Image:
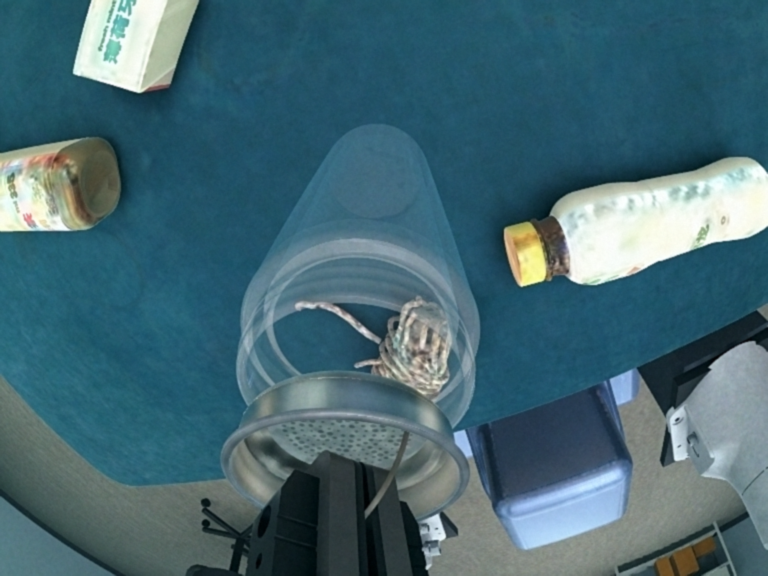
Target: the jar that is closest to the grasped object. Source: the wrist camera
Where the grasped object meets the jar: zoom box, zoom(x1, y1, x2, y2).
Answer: zoom(110, 176, 510, 576)
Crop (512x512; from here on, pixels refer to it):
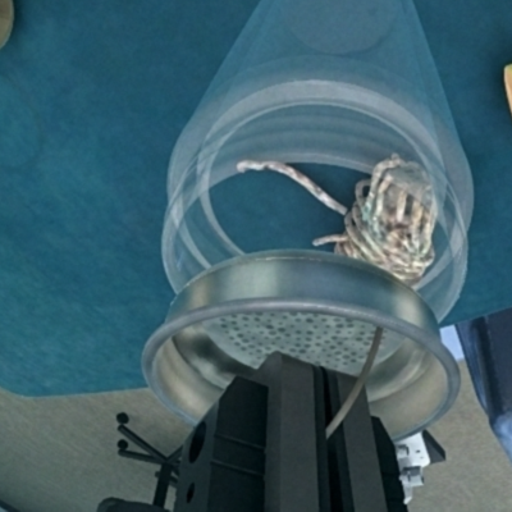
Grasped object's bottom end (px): [303, 325]
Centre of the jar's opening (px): [311, 281]
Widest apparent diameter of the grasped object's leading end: 239 px
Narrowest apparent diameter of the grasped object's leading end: 140 px
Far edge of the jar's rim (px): [303, 359]
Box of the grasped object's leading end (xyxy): [185, 242, 423, 383]
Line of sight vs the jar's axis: 48°
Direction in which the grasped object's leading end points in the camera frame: [-0.01, -0.56, 0.83]
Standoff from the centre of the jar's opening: 8.2 mm
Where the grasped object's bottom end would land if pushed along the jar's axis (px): [307, 291]
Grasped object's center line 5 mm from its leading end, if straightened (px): [301, 347]
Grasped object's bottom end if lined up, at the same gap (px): [308, 315]
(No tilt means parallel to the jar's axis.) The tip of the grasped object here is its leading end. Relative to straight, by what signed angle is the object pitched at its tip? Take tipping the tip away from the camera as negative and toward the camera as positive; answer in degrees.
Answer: +2°
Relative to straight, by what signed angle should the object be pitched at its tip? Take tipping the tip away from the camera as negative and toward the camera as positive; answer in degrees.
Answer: -2°
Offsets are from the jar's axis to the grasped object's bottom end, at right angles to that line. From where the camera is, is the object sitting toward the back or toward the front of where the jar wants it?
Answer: back
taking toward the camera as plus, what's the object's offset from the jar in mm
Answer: -3.0 mm
